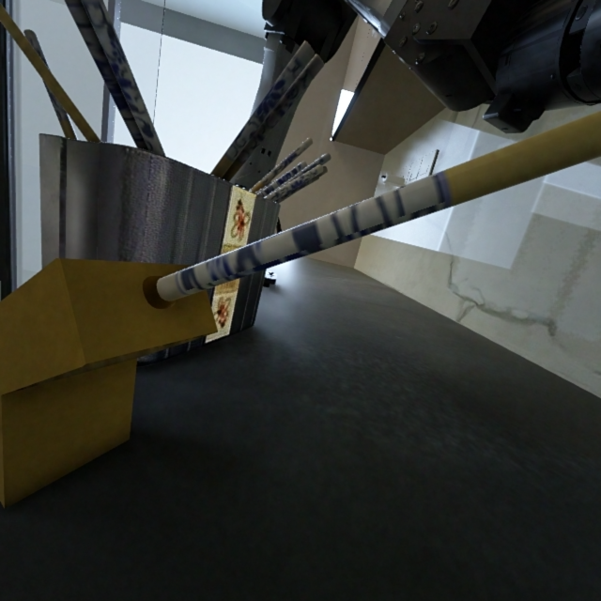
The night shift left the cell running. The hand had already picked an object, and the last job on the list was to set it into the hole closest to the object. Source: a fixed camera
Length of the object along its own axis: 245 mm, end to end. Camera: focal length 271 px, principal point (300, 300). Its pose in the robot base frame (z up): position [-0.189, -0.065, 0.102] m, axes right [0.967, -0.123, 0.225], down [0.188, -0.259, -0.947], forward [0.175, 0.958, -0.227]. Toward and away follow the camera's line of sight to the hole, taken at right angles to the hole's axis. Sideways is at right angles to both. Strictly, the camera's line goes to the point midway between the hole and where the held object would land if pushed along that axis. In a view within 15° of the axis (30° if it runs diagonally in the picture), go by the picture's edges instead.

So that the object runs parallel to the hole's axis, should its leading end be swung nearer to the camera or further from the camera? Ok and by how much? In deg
further, 5°
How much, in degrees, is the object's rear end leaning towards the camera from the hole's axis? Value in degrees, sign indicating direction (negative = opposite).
-5
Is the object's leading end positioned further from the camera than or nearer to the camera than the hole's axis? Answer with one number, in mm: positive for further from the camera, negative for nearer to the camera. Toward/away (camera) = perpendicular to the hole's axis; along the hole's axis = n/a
-0.3
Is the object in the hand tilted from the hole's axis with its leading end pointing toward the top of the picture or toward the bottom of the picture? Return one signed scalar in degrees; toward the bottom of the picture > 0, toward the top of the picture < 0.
-4
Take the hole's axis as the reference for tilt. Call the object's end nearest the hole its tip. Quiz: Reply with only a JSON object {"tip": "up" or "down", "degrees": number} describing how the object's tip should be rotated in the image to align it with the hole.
{"tip": "down", "degrees": 4}
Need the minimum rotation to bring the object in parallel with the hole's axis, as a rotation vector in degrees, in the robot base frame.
[2, -4, -5]
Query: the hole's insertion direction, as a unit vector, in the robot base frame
[-0.69, 0.45, -0.56]
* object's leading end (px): (165, 290)
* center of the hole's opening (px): (160, 292)
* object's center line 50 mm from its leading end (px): (340, 227)
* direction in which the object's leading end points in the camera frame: [-0.91, 0.25, 0.34]
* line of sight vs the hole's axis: 39°
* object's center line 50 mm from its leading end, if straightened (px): (330, 211)
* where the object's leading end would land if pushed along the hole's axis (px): (159, 292)
